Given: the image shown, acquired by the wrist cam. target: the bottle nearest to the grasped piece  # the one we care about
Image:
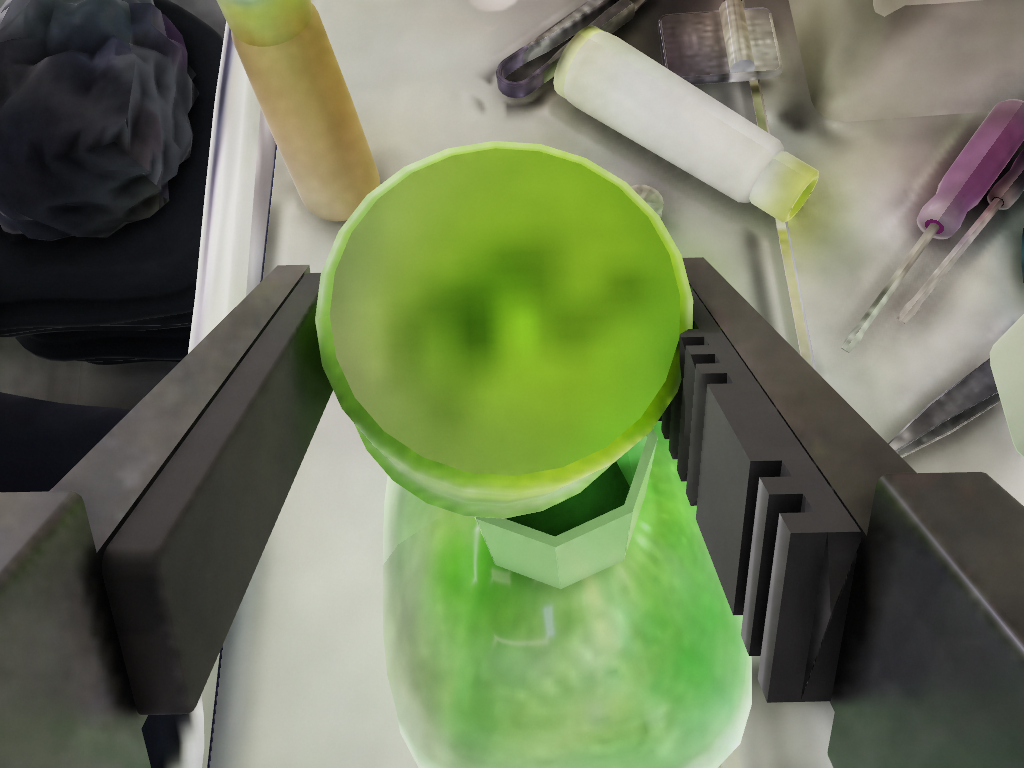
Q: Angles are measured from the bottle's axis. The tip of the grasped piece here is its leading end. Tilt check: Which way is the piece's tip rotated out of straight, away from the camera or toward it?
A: The tip is rotated 13° away from the camera.

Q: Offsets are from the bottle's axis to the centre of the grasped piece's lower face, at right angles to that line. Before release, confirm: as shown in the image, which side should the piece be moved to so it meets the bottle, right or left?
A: Right

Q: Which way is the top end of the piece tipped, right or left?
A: It's tipped right.

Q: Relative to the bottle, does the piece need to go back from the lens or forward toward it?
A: Forward toward the lens, 3.1 mm.

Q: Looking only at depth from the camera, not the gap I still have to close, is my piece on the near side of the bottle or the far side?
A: It's on the far side.
